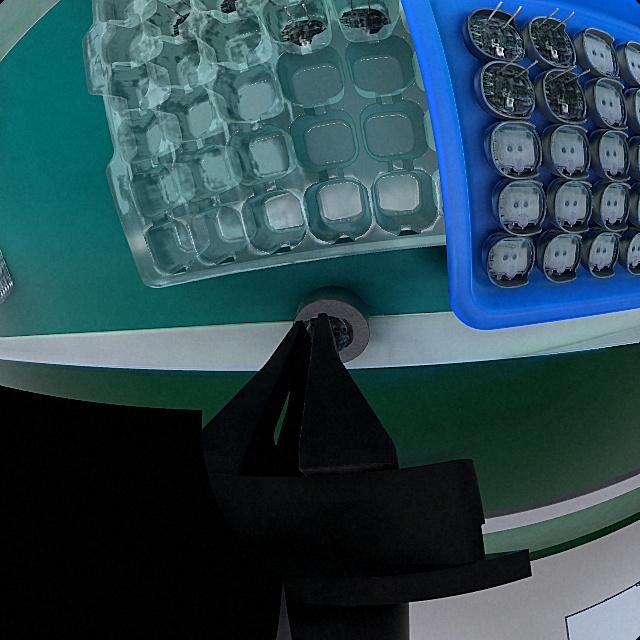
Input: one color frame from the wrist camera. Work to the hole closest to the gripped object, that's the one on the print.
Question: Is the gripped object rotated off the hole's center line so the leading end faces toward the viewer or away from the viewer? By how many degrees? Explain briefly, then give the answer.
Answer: If it were straight, the gripped object would be seen about 34° from end-on
It's seen about 27° from end-on
Its back end leans 34 - 27 = 7° toward the viewer, so its leading end points away from the viewer
Final answer: 7 degrees away

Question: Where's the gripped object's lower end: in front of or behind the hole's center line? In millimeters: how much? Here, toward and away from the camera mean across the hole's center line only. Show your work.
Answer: Leading end at (322, 335), hole at (330, 334)
Gap along the axis ≈ 24.9 mm
Pushed straight in, it lands at (328, 310)
Its miss has a component of 22.5 px toward the viewer
Scale that way ≈ 1.49 px/mm
Offset = 22.5 / 1.49 = 15.1 mm
Final answer: 15.1 mm in front

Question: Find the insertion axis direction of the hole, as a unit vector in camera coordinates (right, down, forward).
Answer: [0.12, -0.51, 0.85]

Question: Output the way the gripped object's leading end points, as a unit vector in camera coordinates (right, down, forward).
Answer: [0.10, -0.40, 0.91]
